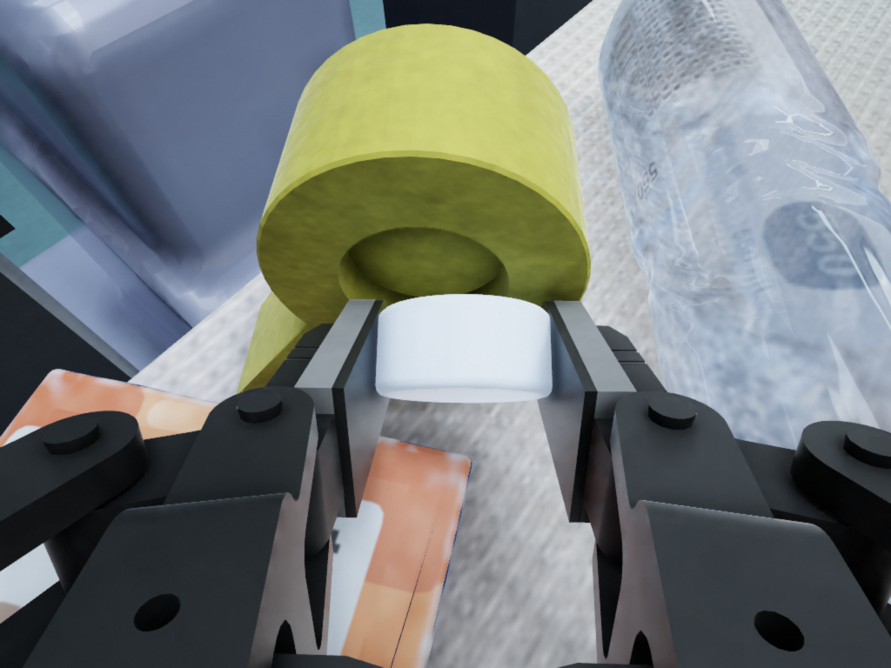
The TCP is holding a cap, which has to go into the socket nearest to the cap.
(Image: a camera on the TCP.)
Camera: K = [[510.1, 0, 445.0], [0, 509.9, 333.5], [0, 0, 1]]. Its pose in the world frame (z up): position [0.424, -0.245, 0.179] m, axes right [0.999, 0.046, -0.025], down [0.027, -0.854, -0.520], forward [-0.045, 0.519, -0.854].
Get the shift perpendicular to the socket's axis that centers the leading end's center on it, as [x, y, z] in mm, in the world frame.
[-7.9, 0.0, 0.5]

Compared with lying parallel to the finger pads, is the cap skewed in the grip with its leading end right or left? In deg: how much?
0 deg

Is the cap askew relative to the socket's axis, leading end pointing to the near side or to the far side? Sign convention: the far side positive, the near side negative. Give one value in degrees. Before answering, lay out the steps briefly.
If it were straight, the cap would be seen about 57° from end-on
It's seen about 76° from end-on
Its tail end leans 76 - 57 = 19° to the far side, so its leading end points to the near side
Answer: -19

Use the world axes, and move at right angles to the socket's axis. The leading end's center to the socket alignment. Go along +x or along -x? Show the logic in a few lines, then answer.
Move right ≈ -7.9 mm, along [1.00, 0.00, -0.06]
Move to the far side ≈ 0.0 mm, along [-0.06, 0.00, -1.00]
x: -7.9 × 1.0 + 0.0 × -0.06 = -7.9 mm
Answer: -x

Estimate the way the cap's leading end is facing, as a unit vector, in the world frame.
[-0.02, 0.94, 0.33]

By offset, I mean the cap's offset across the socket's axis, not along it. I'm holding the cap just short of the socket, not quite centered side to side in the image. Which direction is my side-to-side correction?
Leftward.

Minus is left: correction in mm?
-7.9 mm

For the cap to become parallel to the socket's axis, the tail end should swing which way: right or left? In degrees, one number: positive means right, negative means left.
-3

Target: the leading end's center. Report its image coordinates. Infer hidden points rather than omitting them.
(463, 316)

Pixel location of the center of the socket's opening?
(423, 286)

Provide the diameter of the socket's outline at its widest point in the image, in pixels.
172

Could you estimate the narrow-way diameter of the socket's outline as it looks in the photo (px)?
103

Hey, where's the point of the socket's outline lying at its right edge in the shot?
(508, 291)

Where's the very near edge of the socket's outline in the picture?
(423, 227)

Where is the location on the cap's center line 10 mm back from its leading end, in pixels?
(463, 369)

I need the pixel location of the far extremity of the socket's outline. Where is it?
(423, 330)

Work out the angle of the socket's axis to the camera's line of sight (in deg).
54

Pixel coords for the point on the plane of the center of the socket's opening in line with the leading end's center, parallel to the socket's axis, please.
(464, 288)

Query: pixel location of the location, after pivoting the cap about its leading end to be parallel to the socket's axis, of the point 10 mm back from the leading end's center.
(462, 363)

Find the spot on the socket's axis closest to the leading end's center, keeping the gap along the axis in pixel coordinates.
(421, 313)

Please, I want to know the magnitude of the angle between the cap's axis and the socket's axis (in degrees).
19
